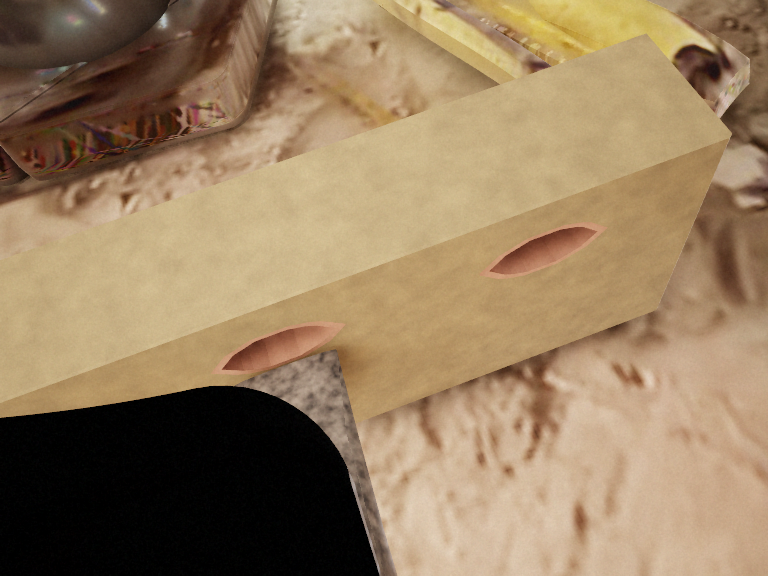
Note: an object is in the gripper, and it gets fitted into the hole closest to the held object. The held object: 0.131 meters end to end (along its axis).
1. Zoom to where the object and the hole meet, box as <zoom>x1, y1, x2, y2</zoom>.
<zoom>170, 260, 400, 490</zoom>
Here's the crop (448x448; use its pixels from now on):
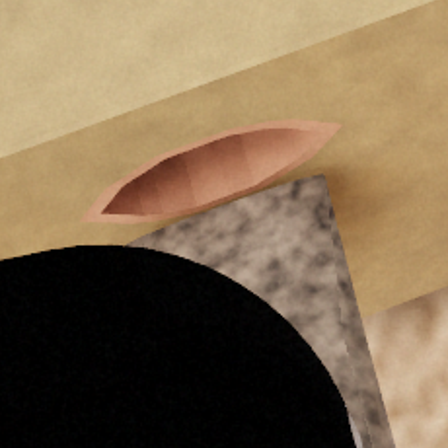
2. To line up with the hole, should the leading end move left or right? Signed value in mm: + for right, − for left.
-0.2
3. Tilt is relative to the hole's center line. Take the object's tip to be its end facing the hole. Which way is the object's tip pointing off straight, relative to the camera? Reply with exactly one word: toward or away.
away
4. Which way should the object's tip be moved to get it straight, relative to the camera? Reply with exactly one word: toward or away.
toward
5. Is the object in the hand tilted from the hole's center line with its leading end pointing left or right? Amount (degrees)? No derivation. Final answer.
0.8° right
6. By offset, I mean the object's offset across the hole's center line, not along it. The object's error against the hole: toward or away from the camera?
Away
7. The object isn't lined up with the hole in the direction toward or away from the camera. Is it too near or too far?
Too far
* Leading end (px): (224, 208)
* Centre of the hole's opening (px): (212, 172)
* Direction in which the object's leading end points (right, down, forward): [-0.31, -0.78, 0.55]
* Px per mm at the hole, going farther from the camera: 4.4
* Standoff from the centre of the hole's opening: 1.8 mm
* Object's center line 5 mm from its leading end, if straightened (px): (235, 247)
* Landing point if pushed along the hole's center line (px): (220, 195)
